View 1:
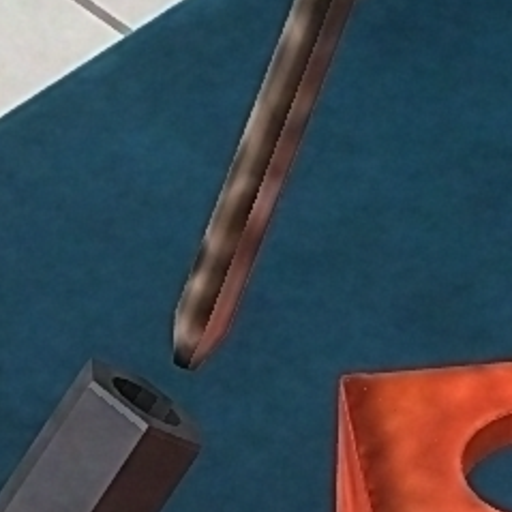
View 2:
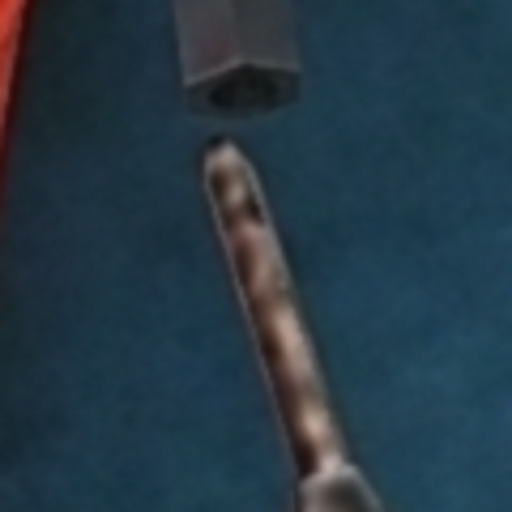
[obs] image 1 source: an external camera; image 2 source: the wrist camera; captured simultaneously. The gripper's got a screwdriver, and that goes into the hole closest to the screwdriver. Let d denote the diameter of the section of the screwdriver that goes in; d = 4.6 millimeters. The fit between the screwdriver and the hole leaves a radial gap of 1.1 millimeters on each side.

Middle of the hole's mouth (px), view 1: (146, 401)
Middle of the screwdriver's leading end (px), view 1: (184, 365)
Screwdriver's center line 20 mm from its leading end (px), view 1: (270, 141)
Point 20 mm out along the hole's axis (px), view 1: (279, 203)
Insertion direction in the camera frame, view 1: [-0.54, 0.79, 0.28]
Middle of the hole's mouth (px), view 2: (243, 93)
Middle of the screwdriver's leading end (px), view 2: (218, 141)
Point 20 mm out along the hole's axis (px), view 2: (273, 296)
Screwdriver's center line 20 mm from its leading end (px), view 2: (280, 331)
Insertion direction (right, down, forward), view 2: [-0.11, -0.91, 0.40]
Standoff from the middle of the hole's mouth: 5.1 mm
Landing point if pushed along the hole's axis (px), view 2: (211, 91)
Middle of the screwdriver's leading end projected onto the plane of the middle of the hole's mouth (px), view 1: (151, 416)
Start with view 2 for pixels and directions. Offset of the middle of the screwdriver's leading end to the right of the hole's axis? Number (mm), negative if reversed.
-2.9
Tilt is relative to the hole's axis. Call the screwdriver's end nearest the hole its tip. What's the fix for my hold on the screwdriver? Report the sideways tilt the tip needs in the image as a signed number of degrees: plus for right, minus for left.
9°
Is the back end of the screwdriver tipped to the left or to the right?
right
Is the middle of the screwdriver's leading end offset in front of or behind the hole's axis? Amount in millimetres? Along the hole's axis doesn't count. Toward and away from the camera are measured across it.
1.4 mm in front
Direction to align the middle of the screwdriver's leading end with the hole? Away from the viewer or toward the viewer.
Away
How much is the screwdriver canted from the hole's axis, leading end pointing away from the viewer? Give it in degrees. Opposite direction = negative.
9
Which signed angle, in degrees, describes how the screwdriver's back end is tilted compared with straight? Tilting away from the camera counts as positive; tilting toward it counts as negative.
-9°
